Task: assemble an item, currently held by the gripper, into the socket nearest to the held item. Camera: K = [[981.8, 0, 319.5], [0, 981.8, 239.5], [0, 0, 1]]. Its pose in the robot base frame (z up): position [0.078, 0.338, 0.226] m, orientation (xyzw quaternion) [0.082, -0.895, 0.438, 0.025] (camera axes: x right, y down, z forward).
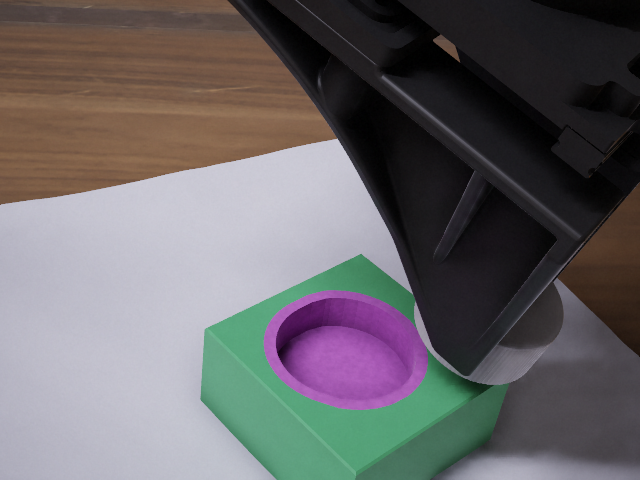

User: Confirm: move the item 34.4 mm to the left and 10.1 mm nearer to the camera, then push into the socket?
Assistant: No. Tilt the item's upper end 14 deg to the left and 8 deg further from the camera, pivoting on its lower end. Then make that move, and push it straight in.
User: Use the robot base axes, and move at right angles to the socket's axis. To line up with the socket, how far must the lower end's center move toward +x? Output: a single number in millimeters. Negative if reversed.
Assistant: +35.3
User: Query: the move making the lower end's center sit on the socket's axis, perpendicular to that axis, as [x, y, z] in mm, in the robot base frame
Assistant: [35.3, 6.3, 0.0]
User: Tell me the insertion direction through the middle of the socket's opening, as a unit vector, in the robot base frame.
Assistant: [0.00, 0.00, -1.00]
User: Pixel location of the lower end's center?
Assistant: (477, 329)
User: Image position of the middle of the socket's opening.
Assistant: (346, 346)
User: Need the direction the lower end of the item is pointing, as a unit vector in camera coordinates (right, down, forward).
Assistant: [-0.31, 0.62, 0.72]
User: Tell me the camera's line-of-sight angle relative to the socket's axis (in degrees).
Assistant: 46
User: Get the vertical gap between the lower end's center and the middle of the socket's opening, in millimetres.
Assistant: 9.2
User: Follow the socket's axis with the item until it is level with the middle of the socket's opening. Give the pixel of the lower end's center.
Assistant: (470, 352)
